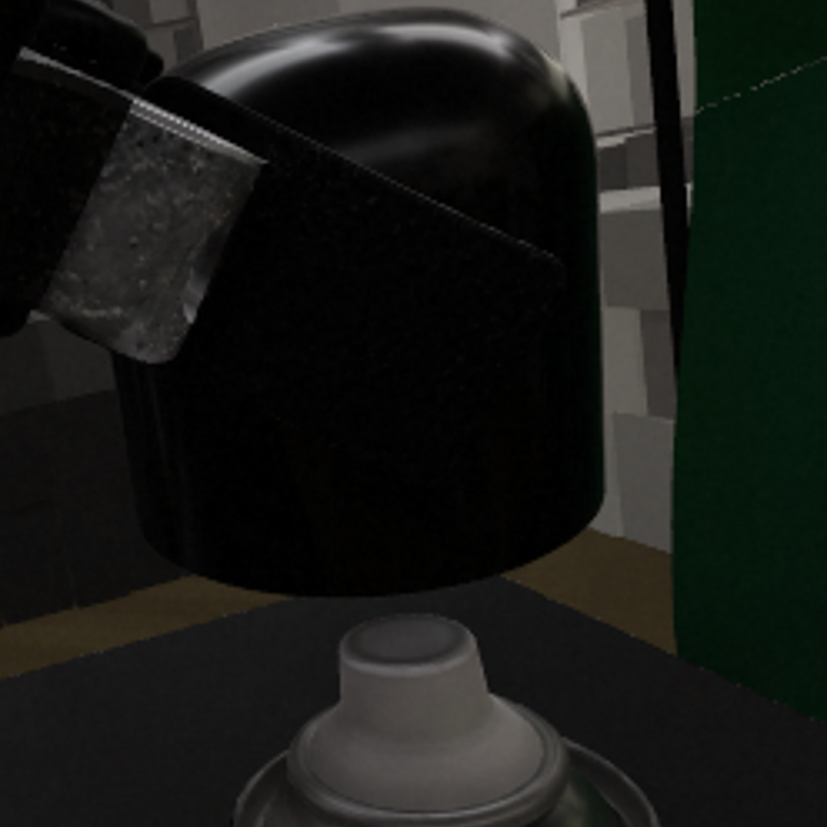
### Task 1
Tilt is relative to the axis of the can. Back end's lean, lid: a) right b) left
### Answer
a

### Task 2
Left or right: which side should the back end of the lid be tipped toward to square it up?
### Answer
Left

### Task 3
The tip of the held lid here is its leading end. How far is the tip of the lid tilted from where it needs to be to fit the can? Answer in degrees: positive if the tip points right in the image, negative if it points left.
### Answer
-3°

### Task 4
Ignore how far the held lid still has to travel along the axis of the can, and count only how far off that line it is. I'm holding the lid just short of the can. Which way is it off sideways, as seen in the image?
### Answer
Left.

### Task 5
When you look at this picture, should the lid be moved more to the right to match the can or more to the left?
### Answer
right

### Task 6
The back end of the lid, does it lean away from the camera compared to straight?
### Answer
No

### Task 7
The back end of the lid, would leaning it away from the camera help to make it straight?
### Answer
Yes

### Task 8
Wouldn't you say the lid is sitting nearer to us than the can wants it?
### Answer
No

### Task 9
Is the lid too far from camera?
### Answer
Yes
